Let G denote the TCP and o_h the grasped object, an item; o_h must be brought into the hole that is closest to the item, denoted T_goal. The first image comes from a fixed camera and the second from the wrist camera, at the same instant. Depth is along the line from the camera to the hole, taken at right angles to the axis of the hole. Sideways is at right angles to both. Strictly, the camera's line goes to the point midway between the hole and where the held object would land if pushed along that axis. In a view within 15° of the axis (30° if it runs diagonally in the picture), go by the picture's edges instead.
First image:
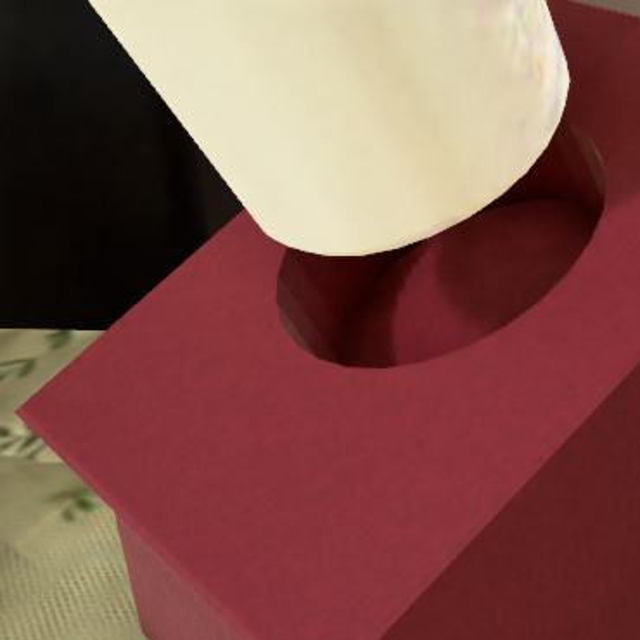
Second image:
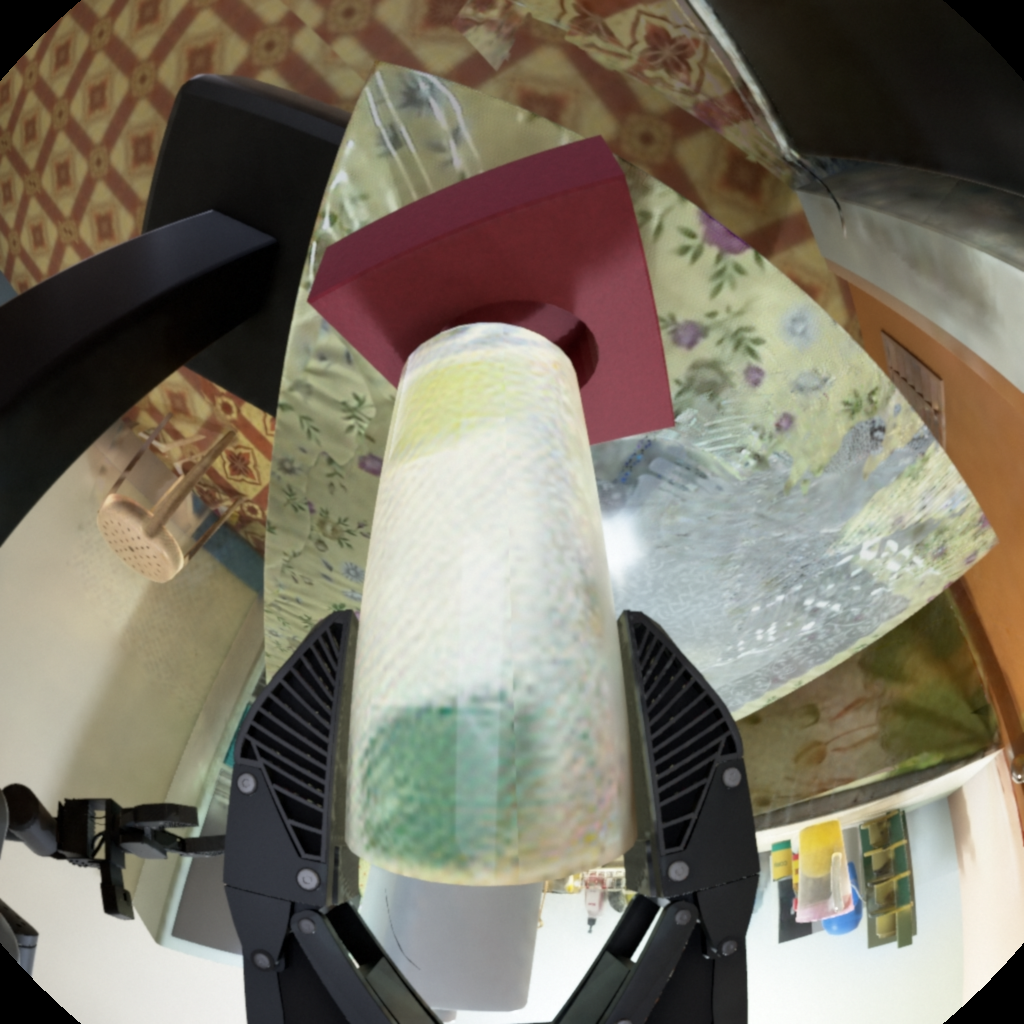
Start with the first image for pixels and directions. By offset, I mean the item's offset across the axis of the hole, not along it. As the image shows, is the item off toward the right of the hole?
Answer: Yes

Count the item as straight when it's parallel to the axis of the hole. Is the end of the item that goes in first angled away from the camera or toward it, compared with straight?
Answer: toward

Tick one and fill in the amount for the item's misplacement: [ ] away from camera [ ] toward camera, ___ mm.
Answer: Away from camera, 8.8 mm

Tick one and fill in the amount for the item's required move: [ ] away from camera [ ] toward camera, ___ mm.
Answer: Toward camera, 8.8 mm
